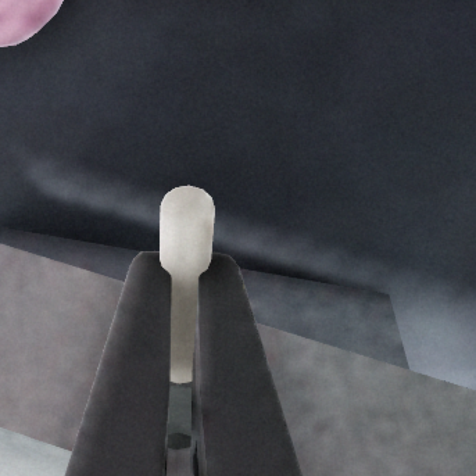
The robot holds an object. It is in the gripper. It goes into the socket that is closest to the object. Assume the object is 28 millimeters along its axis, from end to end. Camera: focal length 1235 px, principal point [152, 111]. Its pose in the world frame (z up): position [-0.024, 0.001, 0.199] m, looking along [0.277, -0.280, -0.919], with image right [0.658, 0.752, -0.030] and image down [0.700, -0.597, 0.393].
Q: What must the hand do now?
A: Swing the object's rear end 8 deg toward the camera, pivoting on its leading end. Move the object 1.6 mm toward the camera. Then guide it straight in.
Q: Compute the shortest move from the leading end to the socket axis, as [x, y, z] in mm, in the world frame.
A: [0.6, -0.7, 1.3]
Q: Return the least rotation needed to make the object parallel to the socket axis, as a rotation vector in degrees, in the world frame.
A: [6, 5, 1]
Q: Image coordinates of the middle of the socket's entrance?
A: [177, 416]
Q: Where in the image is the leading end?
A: [180, 365]
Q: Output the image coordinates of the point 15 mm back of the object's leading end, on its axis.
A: [183, 286]
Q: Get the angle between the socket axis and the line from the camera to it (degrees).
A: 18 deg
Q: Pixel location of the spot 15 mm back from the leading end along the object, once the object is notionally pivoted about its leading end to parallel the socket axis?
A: [180, 306]
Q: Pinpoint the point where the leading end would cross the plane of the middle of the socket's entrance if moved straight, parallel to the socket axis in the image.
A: [179, 402]
